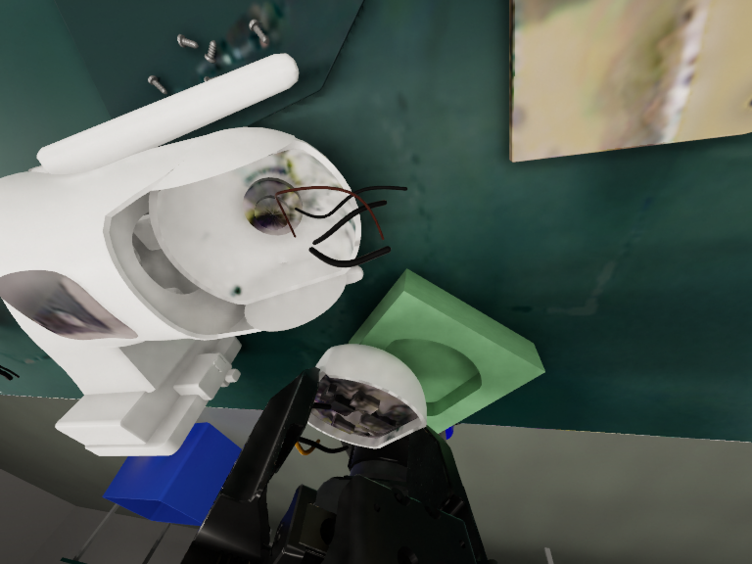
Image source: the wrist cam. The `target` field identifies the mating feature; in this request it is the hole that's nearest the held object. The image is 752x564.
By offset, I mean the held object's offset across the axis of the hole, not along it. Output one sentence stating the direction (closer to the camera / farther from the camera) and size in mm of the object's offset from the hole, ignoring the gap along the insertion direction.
The object is 8 mm closer to the camera.
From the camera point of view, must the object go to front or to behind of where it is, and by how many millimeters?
To behind, 8 mm
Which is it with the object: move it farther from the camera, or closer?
Move it farther from the camera, 8 mm.
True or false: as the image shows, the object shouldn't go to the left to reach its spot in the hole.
True
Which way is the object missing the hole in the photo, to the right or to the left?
It's missing it to the left.
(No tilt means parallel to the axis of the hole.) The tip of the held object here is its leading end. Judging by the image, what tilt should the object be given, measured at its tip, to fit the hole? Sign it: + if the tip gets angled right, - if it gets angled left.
-2.9°
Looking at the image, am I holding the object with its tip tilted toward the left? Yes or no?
No
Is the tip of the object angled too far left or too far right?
Too far right
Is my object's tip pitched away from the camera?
No.
